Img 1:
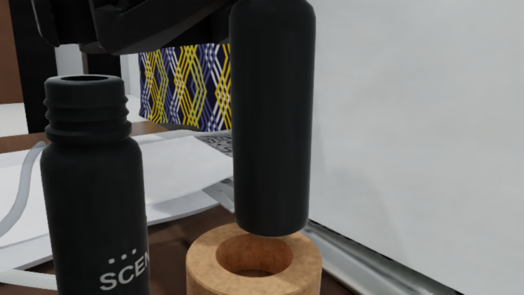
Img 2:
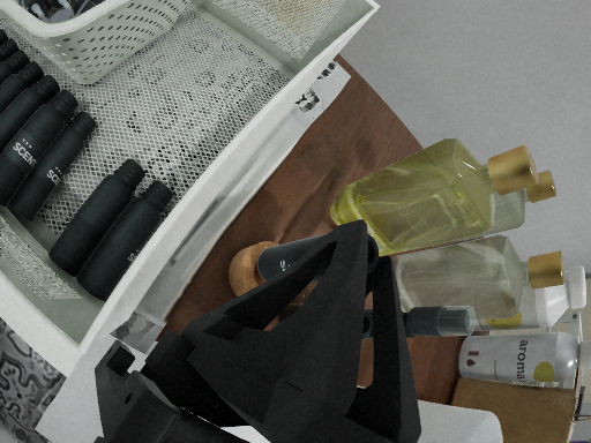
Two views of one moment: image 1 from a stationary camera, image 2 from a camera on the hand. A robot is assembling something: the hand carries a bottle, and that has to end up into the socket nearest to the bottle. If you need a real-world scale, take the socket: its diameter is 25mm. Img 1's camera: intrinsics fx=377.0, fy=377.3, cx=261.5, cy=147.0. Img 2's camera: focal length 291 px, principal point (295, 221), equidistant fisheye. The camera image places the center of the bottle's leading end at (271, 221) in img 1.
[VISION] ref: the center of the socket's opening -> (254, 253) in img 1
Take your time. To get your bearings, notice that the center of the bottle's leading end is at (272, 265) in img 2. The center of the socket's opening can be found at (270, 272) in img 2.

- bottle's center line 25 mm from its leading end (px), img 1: (271, 146)
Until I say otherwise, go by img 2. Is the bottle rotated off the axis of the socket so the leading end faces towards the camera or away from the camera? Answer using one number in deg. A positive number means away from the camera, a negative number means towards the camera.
-2
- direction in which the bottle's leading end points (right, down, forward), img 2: [-0.55, 0.19, 0.82]
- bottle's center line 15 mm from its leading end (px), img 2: (284, 263)
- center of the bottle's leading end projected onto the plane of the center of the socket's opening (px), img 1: (270, 249)
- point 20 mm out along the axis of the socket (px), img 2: (285, 270)
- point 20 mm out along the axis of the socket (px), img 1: (256, 196)
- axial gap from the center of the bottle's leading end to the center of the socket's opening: 10.5 mm
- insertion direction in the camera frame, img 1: [-0.03, 0.96, 0.29]
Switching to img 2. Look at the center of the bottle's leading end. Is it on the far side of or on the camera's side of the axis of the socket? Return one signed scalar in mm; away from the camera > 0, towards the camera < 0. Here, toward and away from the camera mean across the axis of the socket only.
-3.1
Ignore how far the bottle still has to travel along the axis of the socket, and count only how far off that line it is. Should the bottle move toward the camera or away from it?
away
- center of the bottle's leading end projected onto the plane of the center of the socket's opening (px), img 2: (265, 266)
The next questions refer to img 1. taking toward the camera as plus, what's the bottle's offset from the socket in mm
-2.5 mm
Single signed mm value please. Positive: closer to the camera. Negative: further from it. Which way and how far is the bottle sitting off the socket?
-2.5
